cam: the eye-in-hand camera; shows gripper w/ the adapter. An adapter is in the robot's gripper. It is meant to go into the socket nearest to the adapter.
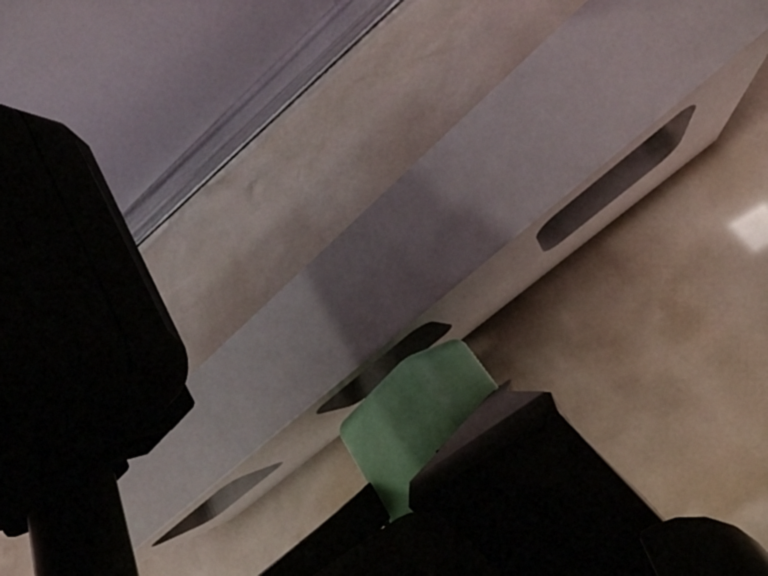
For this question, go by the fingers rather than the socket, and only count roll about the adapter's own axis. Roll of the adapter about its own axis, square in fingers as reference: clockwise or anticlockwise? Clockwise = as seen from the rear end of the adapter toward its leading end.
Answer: anticlockwise
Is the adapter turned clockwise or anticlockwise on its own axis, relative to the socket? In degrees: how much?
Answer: anticlockwise, 24°
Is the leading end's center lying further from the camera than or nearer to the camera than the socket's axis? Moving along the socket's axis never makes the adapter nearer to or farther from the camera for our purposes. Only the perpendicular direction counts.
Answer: nearer
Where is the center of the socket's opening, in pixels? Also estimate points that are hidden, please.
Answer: (386, 368)
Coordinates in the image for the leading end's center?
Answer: (395, 381)
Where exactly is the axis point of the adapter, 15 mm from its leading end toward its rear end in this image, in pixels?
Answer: (426, 428)
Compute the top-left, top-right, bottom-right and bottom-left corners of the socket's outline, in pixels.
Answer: (307, 416), (425, 320), (456, 325), (357, 404)
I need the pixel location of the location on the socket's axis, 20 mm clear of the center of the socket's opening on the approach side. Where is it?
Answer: (425, 426)
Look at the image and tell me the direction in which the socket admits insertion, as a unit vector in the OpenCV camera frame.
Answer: [-0.54, -0.76, 0.35]
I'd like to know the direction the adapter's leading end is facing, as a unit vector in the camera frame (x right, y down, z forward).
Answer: [-0.54, -0.76, 0.36]
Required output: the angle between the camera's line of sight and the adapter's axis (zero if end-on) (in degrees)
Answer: 80°
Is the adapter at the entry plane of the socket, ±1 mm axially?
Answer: no
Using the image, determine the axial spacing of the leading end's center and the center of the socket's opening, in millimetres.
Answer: 5.9 mm
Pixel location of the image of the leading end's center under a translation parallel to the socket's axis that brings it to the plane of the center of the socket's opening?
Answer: (384, 364)
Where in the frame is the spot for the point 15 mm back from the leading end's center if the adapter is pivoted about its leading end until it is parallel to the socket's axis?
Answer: (426, 428)
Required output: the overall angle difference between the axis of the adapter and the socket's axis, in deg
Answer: 0°
